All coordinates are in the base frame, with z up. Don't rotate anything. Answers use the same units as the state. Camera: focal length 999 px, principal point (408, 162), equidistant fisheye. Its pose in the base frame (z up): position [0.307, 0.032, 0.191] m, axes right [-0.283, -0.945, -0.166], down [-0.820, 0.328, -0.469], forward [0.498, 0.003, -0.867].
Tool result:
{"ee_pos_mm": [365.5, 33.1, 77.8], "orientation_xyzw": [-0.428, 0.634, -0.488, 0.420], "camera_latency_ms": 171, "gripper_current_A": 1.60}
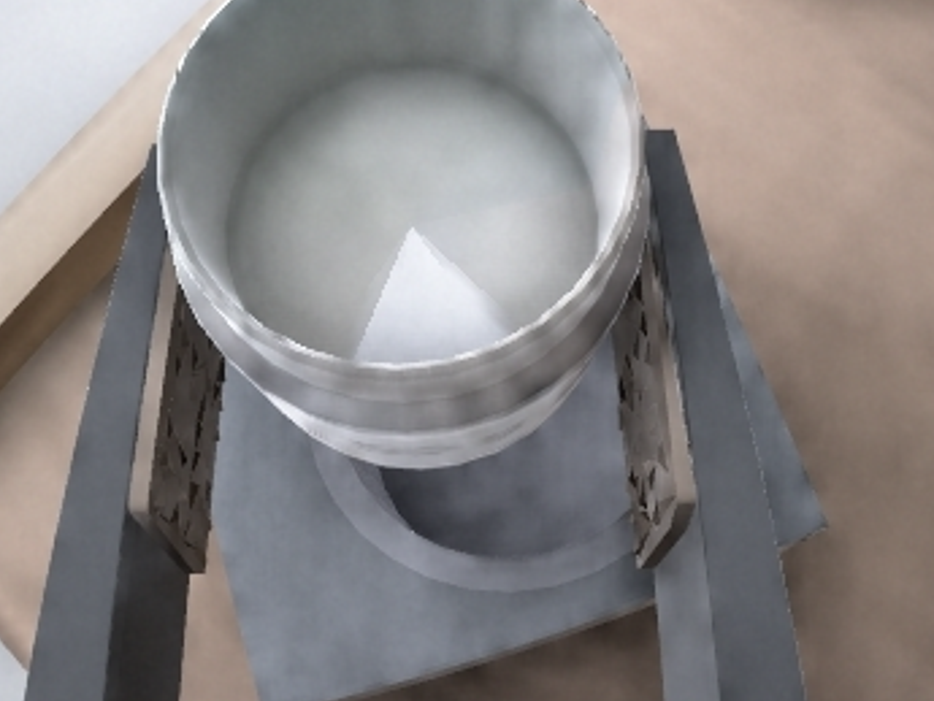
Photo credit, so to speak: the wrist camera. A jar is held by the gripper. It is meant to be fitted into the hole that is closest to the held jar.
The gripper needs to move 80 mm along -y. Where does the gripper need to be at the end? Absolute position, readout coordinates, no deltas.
[365.5, -46.9, 77.8]
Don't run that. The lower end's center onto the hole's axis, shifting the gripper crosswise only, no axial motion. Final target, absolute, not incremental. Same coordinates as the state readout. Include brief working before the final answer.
Now at [365.5, 33.1, 77.8]
Move by [-11.7, -7.2, 0.0]
x: 365.5 - 11.7 = 353.8
y: 33.1 - 7.2 = 25.9
z: 77.8 + 0.0 = 77.8
Answer: [353.8, 25.9, 77.8]
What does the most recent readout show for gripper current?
1.60 A
